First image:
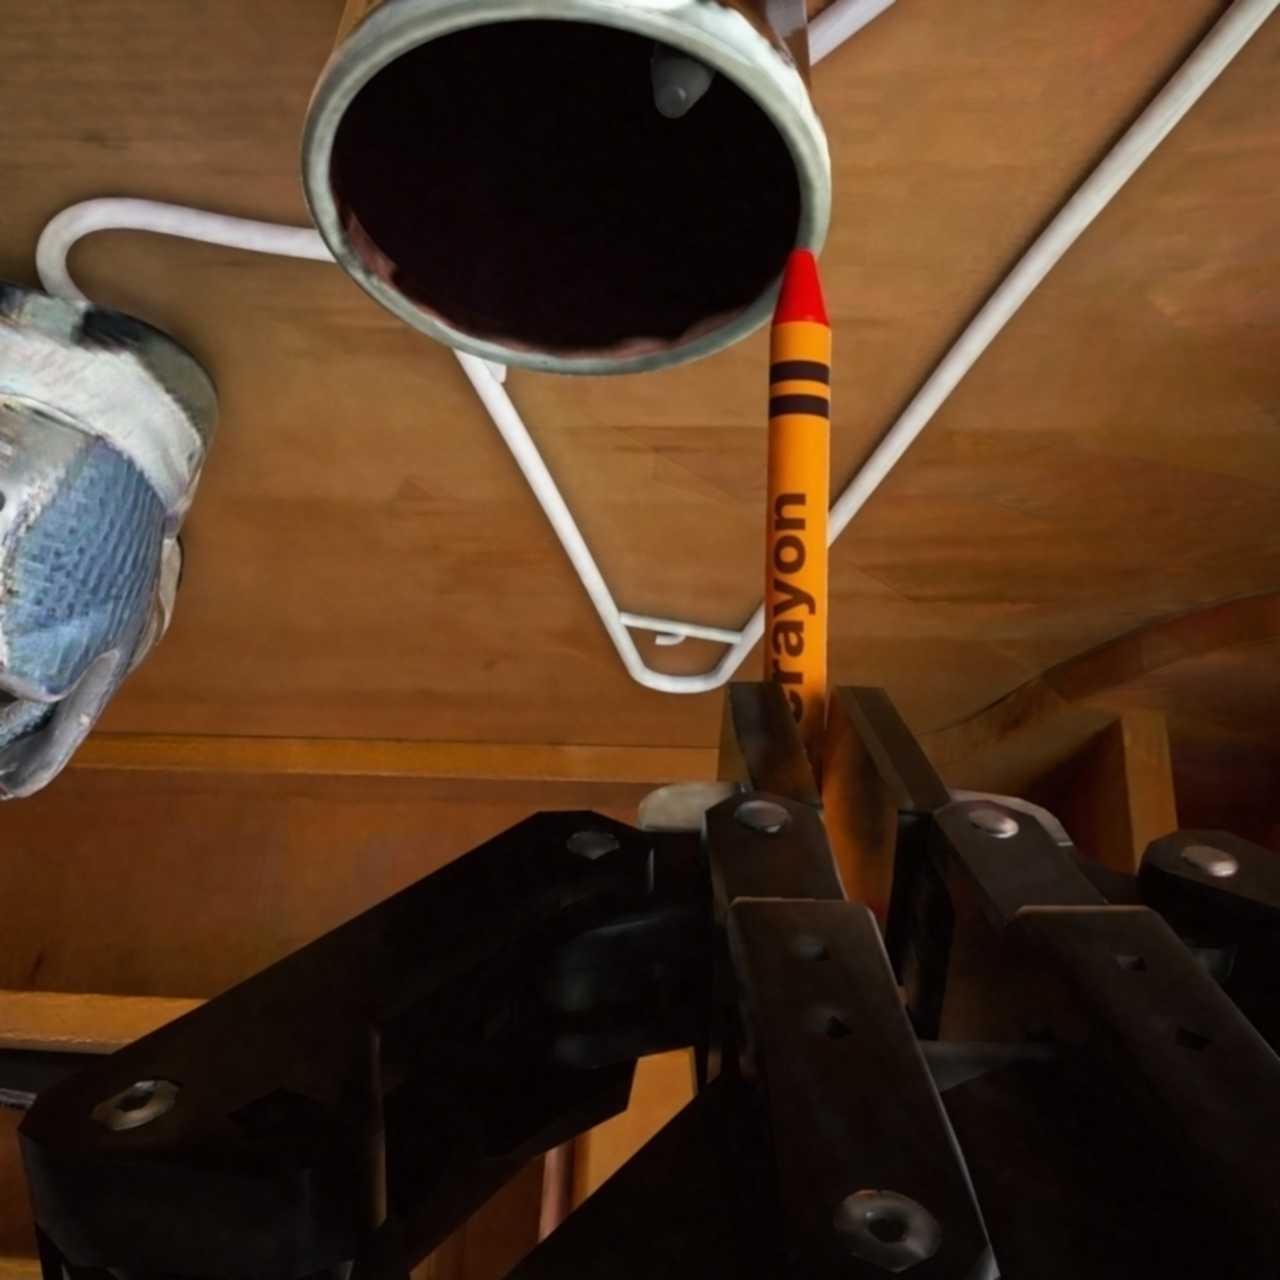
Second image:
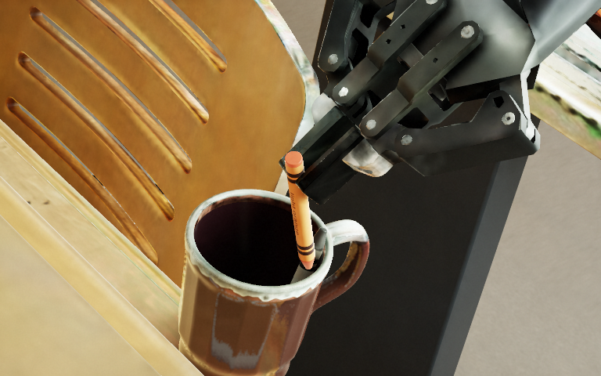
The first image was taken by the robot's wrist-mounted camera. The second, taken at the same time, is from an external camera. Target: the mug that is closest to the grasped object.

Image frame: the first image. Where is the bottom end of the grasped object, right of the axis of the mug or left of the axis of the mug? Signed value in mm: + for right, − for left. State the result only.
+33.1

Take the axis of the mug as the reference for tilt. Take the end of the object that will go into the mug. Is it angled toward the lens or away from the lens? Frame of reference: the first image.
Toward the lens

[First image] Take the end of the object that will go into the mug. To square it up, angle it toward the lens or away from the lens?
Away from the lens

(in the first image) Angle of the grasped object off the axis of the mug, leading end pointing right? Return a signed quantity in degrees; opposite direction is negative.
-1.6

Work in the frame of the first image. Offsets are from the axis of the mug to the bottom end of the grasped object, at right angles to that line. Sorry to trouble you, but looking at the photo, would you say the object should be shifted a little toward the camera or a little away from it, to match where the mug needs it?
away

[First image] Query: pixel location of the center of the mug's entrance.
(564, 222)

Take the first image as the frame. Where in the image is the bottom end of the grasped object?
(801, 251)

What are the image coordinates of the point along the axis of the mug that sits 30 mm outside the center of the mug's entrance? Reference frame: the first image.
(546, 398)

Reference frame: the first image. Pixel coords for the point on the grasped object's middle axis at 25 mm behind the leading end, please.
(798, 431)

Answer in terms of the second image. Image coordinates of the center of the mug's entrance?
(260, 237)

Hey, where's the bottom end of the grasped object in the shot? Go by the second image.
(308, 267)

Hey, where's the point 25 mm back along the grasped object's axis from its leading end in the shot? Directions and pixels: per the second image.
(304, 238)

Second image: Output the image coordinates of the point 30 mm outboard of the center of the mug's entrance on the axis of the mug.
(269, 192)

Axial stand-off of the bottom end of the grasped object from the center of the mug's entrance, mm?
6.5 mm

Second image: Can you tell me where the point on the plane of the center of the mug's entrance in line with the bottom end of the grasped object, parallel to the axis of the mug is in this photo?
(306, 276)

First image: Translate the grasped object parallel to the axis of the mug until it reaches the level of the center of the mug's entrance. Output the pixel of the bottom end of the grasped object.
(801, 215)
